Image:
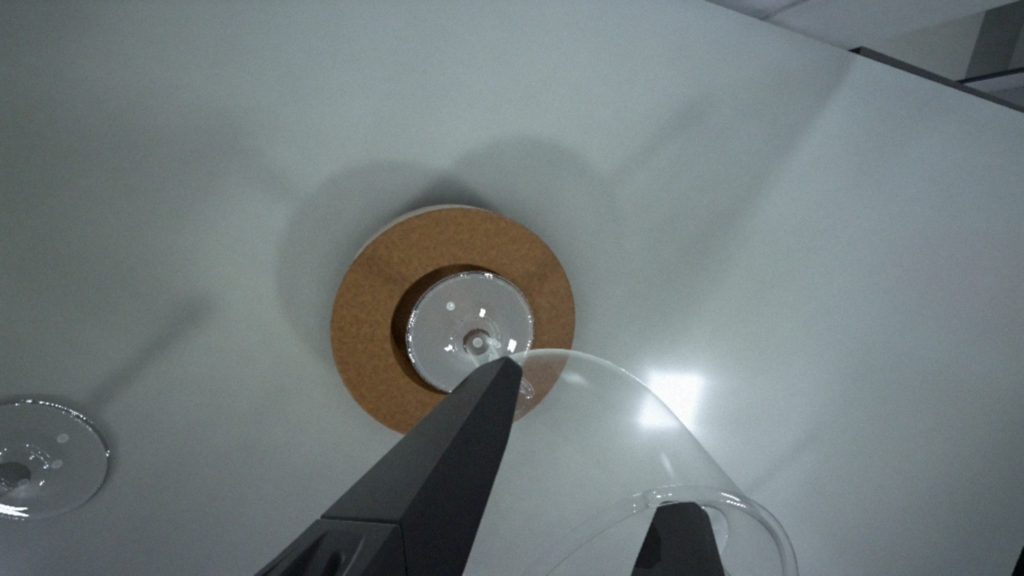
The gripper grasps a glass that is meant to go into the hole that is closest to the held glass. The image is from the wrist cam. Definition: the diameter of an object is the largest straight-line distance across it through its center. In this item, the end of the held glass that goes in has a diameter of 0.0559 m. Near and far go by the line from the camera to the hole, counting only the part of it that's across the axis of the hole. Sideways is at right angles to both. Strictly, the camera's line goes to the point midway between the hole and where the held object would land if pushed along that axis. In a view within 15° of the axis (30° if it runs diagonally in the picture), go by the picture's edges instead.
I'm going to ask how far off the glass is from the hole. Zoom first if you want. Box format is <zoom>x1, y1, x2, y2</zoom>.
<zoom>250, 86, 740, 576</zoom>
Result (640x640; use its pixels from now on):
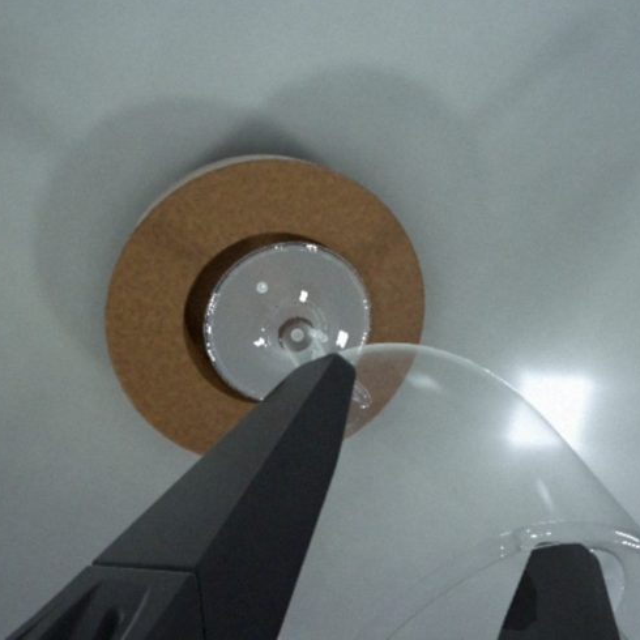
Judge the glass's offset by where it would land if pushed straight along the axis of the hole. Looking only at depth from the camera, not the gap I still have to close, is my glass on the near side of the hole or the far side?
It's on the far side.
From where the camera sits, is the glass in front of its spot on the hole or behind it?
behind
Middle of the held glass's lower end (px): [290, 323]
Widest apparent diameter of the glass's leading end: 169 px
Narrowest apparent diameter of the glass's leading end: 156 px
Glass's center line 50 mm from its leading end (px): [324, 387]
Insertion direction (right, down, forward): [-0.25, -0.22, 0.94]
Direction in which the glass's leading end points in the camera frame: [-0.26, -0.22, 0.94]
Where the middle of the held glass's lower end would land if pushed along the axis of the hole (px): [289, 323]
